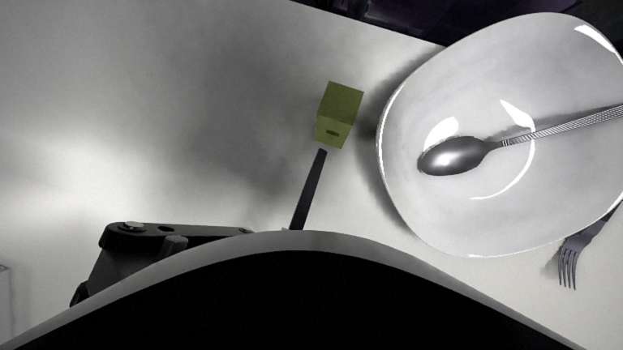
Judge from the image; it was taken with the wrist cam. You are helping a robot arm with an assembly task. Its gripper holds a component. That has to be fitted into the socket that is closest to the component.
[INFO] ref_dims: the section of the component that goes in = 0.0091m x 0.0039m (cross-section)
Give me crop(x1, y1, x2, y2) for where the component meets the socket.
crop(270, 100, 370, 200)
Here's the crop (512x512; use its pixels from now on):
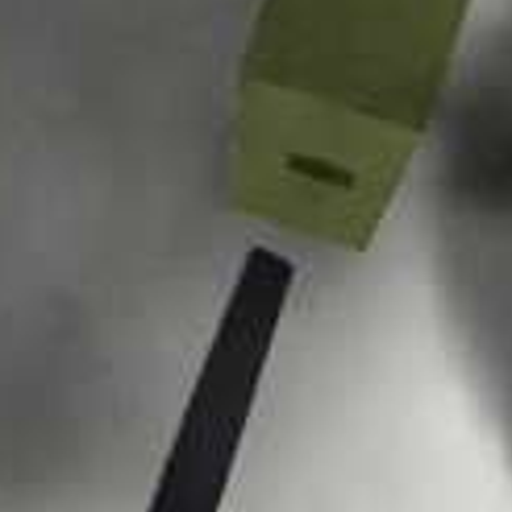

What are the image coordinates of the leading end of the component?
(273, 254)

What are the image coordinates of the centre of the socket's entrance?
(320, 170)

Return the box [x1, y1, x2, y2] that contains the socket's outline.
[285, 153, 356, 188]

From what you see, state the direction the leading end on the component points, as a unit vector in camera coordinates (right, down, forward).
[0.32, -0.90, 0.30]

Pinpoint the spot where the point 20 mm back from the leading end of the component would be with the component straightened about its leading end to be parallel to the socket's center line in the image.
(235, 358)

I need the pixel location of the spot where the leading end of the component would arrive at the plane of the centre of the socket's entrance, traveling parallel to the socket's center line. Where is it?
(310, 152)

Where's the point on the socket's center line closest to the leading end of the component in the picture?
(284, 270)

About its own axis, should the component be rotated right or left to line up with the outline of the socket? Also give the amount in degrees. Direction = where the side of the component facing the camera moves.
Can't tell exactly from this view: somewhere between 45° left and 8° left. I'd look again from closer, or from another side.

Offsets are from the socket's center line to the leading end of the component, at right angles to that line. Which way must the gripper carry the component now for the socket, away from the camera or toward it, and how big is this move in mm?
Away from the camera, 6 mm.

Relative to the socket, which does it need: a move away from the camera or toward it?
away

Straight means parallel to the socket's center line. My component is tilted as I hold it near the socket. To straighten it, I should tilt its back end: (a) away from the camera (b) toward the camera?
a

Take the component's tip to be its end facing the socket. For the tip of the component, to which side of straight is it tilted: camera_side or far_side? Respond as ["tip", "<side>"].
["tip", "far_side"]

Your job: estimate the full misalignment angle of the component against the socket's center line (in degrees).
5°
